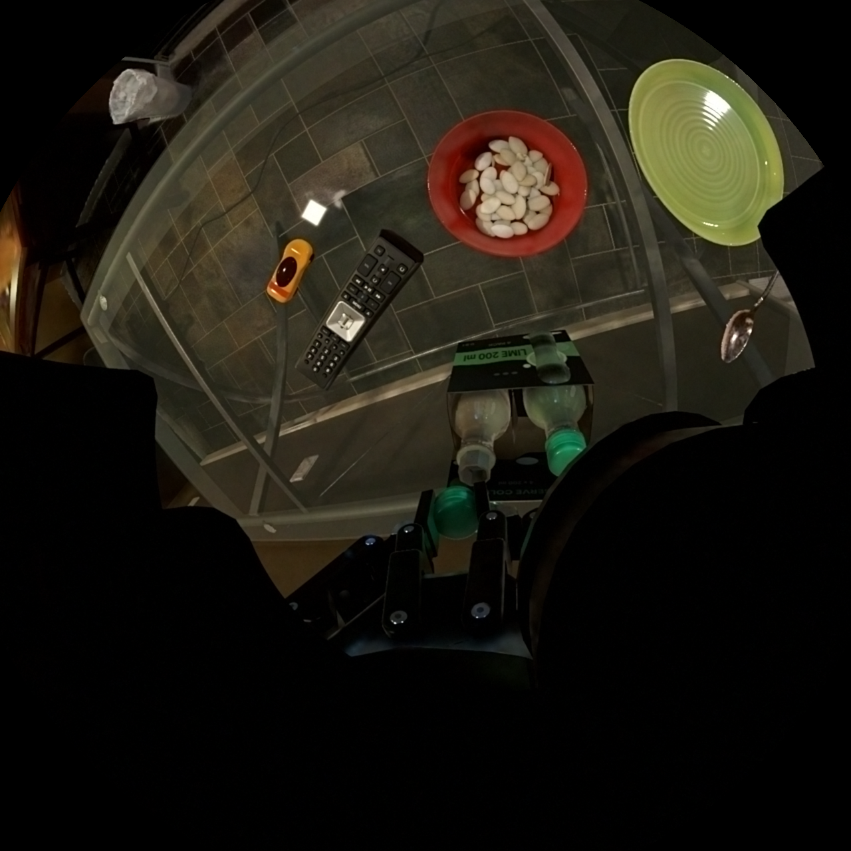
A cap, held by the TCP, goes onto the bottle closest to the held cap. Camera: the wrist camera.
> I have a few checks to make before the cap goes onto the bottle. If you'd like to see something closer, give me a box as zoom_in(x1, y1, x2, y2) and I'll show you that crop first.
zoom_in(380, 410, 520, 550)
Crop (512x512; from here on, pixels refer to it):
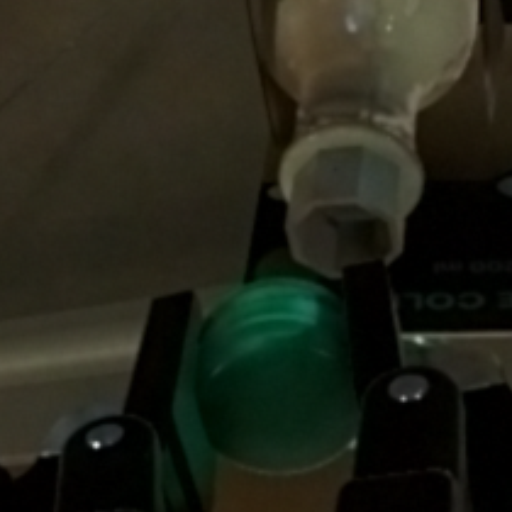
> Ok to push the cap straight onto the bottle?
No. Swing the cap's back end 5° to the left and 17° further from the camera, pivoting on its leading end. Move the cap 7.8 mm to the right and 2.9 mm further from the camera. Then slide it straight on.
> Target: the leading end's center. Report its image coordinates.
(280, 346)
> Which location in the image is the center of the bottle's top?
(343, 239)
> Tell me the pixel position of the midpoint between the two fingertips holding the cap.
(279, 327)
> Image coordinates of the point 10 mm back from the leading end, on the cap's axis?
(279, 384)
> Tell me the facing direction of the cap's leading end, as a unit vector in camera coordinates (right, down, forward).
[0.09, -0.35, 0.93]
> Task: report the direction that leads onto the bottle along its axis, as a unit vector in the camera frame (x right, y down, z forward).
[0.19, -0.59, 0.78]
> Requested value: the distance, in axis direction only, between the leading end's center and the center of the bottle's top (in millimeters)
28.1
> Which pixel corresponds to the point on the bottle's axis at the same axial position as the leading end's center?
(328, 364)
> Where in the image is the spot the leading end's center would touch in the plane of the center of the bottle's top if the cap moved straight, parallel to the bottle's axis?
(300, 221)
